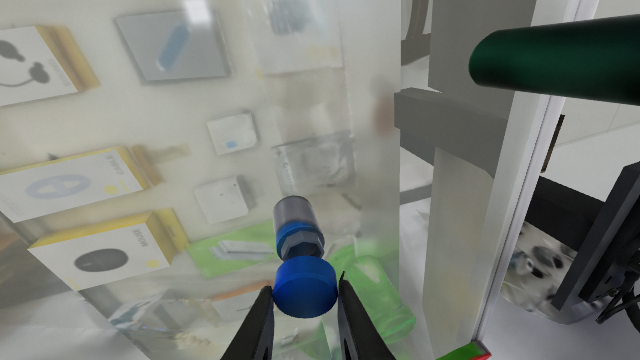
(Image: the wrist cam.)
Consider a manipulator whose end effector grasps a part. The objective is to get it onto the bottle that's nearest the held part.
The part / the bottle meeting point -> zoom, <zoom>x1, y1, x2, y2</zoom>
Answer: <zoom>270, 220, 370, 320</zoom>
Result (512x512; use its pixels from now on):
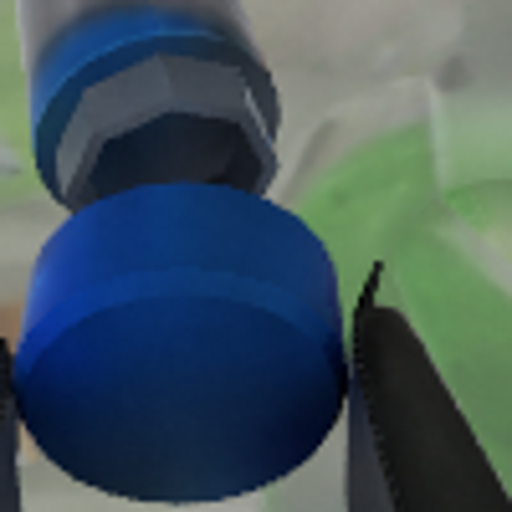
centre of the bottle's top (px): (172,184)
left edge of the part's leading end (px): (30,319)
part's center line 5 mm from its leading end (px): (182,350)
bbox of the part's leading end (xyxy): [26, 181, 339, 402]
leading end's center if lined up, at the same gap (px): (204,309)
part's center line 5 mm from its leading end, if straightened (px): (195,349)
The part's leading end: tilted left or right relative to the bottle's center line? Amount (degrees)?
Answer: 12° right
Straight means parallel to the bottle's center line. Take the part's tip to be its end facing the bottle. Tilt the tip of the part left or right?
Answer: Left
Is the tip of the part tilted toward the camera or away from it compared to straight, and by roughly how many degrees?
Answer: Away from the camera, 2°
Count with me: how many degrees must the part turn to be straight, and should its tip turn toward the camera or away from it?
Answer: 2 degrees, toward the camera.
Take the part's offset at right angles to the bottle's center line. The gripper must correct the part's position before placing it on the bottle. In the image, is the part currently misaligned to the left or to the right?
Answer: To the left
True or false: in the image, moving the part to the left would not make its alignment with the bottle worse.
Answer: False
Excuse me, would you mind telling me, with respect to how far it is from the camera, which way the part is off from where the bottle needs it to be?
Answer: Too near the camera
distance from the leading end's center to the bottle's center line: 3 mm
